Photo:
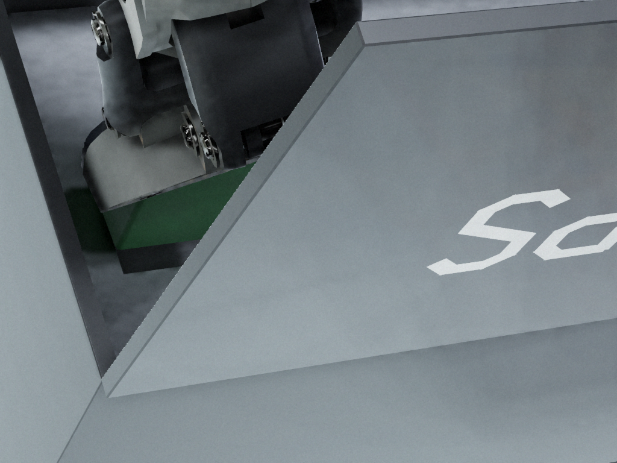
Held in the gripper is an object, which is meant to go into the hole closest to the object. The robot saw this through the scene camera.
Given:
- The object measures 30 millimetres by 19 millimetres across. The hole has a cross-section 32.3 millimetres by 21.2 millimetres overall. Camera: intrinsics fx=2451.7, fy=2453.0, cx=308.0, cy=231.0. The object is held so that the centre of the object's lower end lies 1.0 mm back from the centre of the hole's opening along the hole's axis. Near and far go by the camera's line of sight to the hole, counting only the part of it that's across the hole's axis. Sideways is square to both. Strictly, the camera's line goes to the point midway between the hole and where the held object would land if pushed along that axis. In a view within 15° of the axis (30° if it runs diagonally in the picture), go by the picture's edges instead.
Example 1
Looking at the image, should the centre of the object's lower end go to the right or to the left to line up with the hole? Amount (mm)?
4.1 mm right
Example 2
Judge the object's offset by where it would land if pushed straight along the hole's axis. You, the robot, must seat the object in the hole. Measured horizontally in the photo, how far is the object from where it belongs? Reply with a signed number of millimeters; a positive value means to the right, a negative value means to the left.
-4.1 mm
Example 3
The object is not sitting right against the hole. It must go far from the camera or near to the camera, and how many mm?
Near to the camera, by 1.1 mm.
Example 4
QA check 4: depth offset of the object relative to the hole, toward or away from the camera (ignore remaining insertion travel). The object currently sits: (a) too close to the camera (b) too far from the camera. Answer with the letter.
b
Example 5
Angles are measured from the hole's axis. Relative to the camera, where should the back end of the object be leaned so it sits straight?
Toward the camera
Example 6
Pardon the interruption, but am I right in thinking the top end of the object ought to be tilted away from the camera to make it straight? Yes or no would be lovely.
No
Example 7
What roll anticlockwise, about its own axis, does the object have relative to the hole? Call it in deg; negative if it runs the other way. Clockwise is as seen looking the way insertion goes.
1
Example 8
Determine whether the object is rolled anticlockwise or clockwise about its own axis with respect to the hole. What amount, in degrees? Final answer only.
1° anticlockwise
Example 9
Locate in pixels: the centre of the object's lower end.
(163, 209)
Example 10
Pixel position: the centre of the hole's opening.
(176, 224)
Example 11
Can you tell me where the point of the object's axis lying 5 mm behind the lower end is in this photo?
(169, 197)
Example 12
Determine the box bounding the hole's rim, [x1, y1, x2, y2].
[96, 176, 256, 274]
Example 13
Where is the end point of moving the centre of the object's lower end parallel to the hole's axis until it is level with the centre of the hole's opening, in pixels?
(162, 212)
